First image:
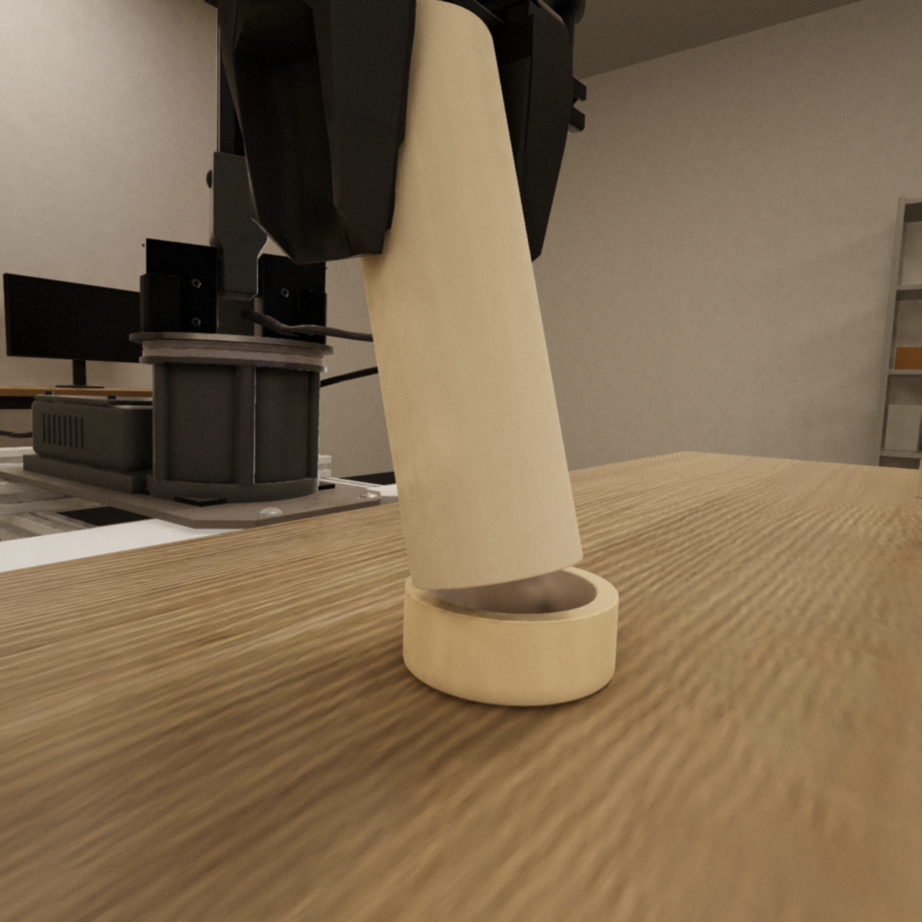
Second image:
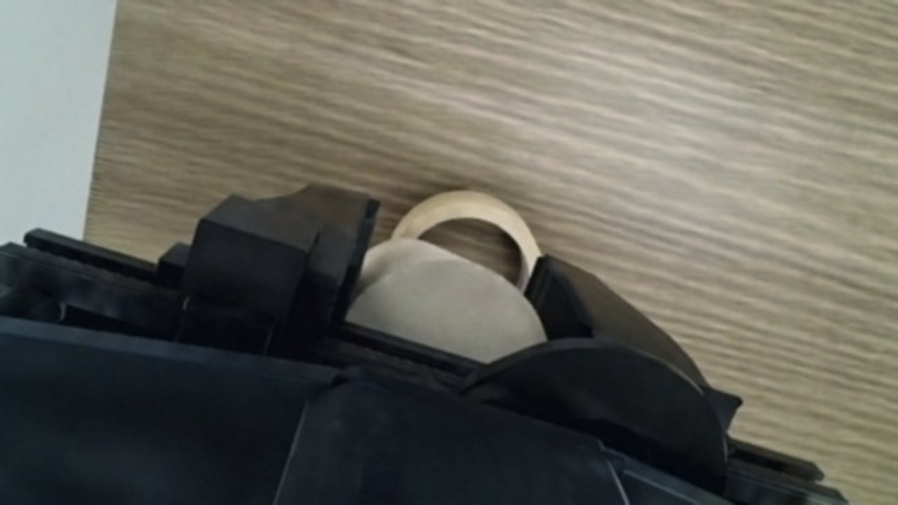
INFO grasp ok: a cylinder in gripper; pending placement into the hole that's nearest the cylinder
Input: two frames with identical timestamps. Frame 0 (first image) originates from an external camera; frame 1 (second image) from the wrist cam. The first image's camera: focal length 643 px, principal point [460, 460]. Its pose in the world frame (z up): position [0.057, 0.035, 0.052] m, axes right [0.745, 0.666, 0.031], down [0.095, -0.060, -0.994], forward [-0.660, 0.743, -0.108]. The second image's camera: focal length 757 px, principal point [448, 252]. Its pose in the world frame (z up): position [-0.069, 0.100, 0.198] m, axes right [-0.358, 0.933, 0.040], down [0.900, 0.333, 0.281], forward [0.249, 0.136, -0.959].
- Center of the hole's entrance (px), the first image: [510, 583]
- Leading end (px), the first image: [497, 571]
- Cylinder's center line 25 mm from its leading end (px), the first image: [473, 425]
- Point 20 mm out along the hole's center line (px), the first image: [514, 481]
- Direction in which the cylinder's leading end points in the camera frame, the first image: [0.16, 0.99, -0.04]
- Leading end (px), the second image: [405, 297]
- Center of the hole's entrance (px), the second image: [464, 280]
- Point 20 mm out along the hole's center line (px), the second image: [470, 308]
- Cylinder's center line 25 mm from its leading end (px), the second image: [411, 309]
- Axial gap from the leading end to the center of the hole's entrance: 6.7 mm
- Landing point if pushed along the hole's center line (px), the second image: [405, 288]
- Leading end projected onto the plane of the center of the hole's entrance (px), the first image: [495, 609]

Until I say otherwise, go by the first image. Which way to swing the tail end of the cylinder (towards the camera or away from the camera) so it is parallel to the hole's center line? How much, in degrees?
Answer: 8° towards

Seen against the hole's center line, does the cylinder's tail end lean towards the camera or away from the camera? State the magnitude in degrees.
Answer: 8° away

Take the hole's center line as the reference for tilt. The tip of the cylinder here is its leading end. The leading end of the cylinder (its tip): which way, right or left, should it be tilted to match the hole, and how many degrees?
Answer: Left, 12°

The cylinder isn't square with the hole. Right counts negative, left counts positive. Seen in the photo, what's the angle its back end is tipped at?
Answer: 12°

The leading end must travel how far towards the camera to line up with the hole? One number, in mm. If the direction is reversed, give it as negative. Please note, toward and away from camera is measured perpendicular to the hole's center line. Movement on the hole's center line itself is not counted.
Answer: -15.0

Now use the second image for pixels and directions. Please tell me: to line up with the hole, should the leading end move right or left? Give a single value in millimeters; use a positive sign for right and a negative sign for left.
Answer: 15.2
